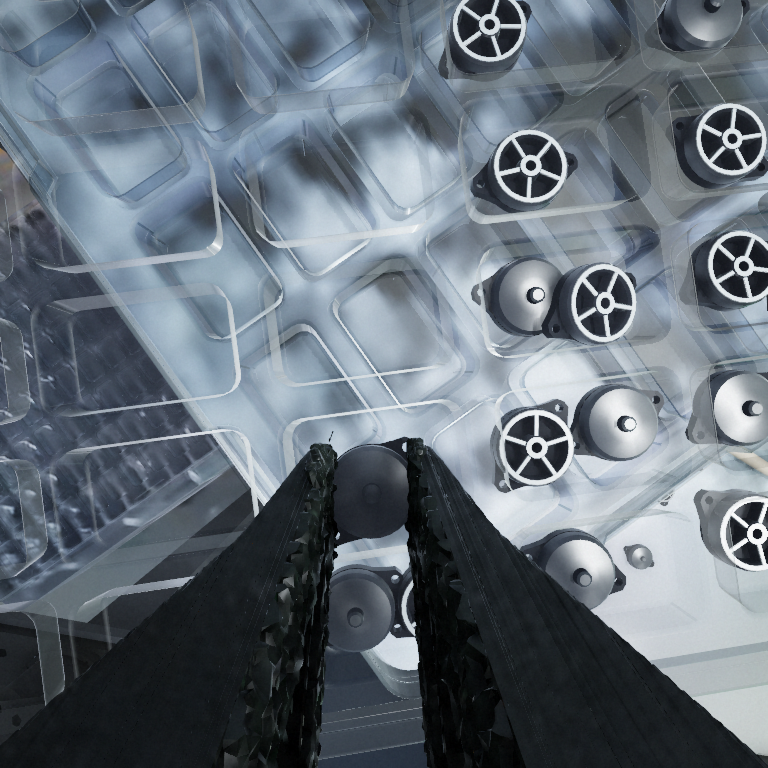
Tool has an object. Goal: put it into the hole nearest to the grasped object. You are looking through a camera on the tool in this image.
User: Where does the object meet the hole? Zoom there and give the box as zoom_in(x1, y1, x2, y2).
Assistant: zoom_in(220, 320, 560, 660)
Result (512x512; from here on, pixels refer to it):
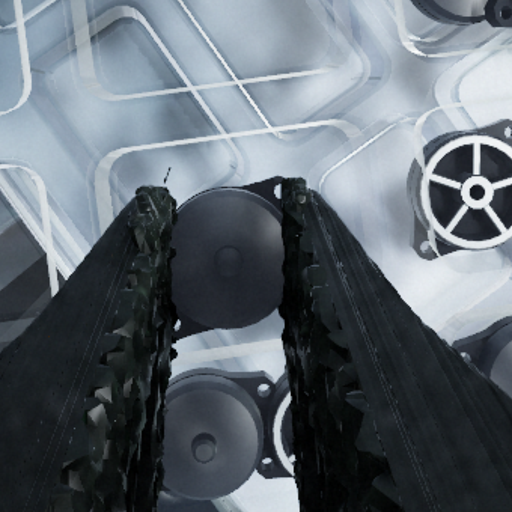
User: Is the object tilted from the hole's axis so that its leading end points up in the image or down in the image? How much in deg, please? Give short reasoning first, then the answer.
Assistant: Leading end at [227, 254]
10 mm back along its center line: [228, 263]
If it were straight, that would be at [229, 270]
The difference has a component of 6.5 px up in the image
At about 7.95 px/mm, that's 6.5 / 7.95 = 0.8 mm
Its tail end leans asin(0.8 / 10) = 5° that way, so its leading end points down in the image
Answer: down, 5 degrees
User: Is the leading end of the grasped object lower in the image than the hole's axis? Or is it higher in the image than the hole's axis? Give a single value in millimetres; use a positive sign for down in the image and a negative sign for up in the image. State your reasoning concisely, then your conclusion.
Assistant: Leading end at [227, 254], hole at [239, 220]
Gap along the axis ≈ 6.6 mm
Pushed straight in, it lands at [226, 246]
Its miss has a component of 25.6 px down in the image
Scale that way ≈ 6.74 px/mm
Offset = 25.6 / 6.74 = 3.8 mm
Answer: +3.8
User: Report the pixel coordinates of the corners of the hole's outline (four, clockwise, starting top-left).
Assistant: [86, 151], [366, 113], [390, 289], [110, 330]
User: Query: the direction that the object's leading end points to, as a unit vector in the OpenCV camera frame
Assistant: [-0.04, 0.10, 0.99]
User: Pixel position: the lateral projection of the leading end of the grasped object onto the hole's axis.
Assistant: [241, 227]
